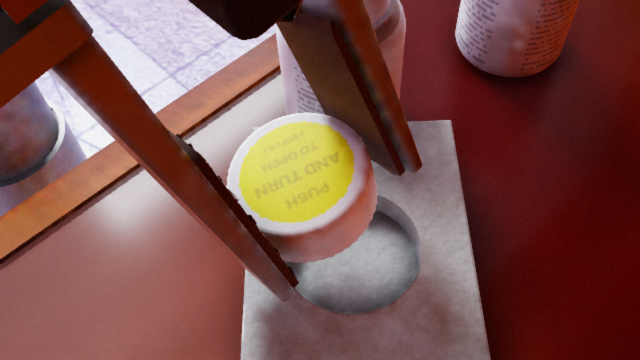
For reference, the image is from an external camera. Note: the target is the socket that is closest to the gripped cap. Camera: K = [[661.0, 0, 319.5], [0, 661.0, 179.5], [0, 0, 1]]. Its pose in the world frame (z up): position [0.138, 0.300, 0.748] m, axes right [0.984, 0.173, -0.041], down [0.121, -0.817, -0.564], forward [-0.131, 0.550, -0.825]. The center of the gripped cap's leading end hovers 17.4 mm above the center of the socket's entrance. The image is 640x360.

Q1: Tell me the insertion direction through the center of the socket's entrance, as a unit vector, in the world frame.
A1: [0.00, 0.00, -1.00]

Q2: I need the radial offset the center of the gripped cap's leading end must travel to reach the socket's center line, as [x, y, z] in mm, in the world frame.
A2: [12.1, -3.8, 0.0]

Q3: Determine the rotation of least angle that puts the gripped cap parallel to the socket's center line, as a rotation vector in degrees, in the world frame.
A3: [-5, 9, 0]

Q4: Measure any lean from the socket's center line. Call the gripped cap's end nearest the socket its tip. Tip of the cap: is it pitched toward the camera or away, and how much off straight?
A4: Away, 3°

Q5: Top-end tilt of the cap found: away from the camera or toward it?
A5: The top end is tilted 3° toward the camera.

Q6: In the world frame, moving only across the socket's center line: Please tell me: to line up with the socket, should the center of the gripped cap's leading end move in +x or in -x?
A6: +x

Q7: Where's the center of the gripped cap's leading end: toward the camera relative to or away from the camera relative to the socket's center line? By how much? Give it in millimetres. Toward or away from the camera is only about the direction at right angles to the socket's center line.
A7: 6.2 mm away

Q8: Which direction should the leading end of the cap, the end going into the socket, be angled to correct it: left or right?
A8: left

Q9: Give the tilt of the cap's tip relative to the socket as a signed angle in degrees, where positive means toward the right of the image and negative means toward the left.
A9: +9°
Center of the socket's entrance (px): [351, 248]
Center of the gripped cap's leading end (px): [308, 199]
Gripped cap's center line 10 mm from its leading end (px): [300, 180]
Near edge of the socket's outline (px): [355, 313]
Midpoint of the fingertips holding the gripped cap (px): [323, 208]
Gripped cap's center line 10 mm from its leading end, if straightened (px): [306, 178]
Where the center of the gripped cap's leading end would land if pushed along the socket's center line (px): [312, 231]
